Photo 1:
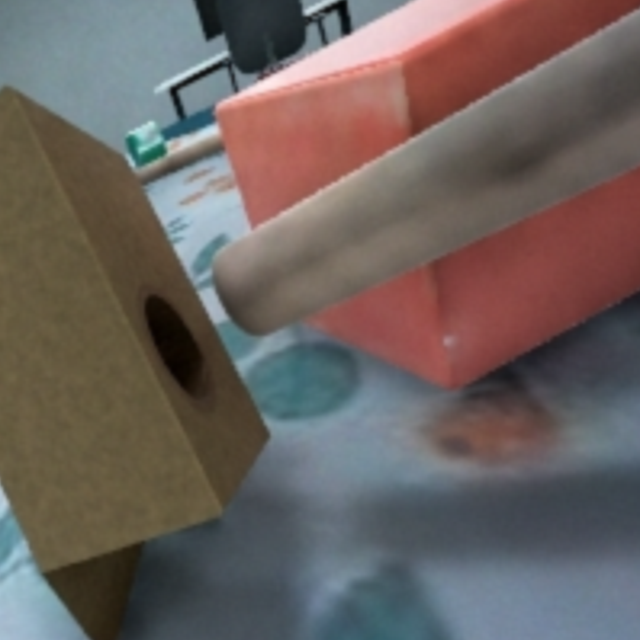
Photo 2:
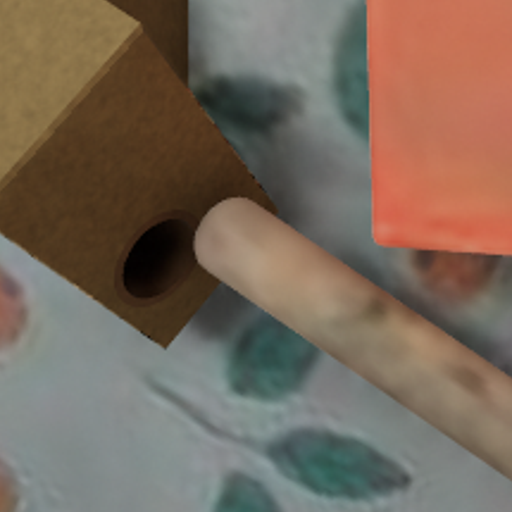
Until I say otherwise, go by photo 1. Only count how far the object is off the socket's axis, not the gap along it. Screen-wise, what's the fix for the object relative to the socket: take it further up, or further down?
Take it further down on the screen.

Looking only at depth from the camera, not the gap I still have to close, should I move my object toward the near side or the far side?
Toward the near side.

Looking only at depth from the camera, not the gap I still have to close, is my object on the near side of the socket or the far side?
It's on the far side.

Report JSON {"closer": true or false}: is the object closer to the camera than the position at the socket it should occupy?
{"closer": false}
